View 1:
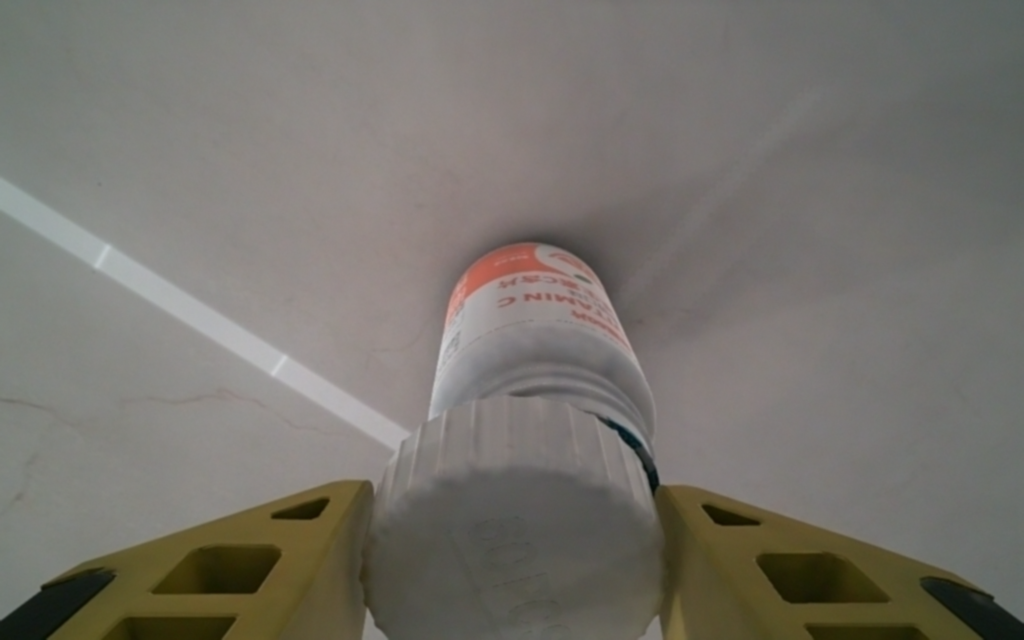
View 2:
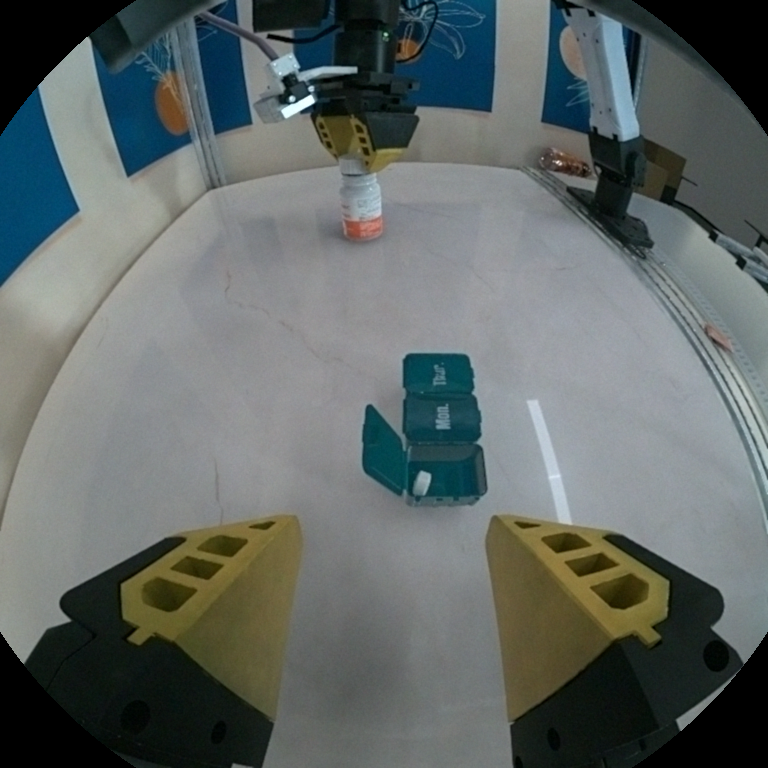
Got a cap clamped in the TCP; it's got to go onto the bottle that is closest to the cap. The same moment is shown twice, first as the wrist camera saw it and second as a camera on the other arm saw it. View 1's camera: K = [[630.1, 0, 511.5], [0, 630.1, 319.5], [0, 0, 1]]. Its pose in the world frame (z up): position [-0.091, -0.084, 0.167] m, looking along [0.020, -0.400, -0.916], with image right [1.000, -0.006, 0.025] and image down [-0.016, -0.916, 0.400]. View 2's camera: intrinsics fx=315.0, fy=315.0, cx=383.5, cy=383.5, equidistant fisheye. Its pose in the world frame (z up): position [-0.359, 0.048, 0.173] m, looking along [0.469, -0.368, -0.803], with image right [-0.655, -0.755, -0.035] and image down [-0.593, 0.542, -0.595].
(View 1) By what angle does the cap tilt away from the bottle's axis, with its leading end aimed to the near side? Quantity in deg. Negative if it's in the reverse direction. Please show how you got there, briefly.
If it were straight, the cap would be seen about 40° from end-on
It's seen about 42° from end-on
Its tail end leans 42 - 40 = 2° to the far side, so its leading end points to the near side
So: 2
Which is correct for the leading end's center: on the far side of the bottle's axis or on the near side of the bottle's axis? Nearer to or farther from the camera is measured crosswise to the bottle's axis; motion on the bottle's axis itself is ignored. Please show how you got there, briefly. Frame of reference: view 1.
View 1: leading end at (513, 510), bottle at (551, 504)
View 2: leading end at (360, 169), bottle at (358, 170)
Let g be the gap along the axis, d the offset away from view 1's camera, and s the offset to the right in view 1
s ≈ -6.1 mm
In view 1 it looks 0.2 mm out along the axis: 0.65 g + 0.76 d + 0.03 s = 0.2
In view 2 it looks 1.7 mm out along the axis: 0.97 g + 0.16 d + 0.19 s = 1.7
Solving: g = 3.3 mm, d = -2.3 mm
So: near side
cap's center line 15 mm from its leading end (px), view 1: (515, 588)
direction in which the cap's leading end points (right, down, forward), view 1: [-0.02, -0.42, 0.91]
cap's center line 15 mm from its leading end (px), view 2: (359, 155)
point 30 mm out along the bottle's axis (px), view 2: (355, 144)
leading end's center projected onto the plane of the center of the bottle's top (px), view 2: (360, 172)
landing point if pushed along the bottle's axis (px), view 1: (512, 496)
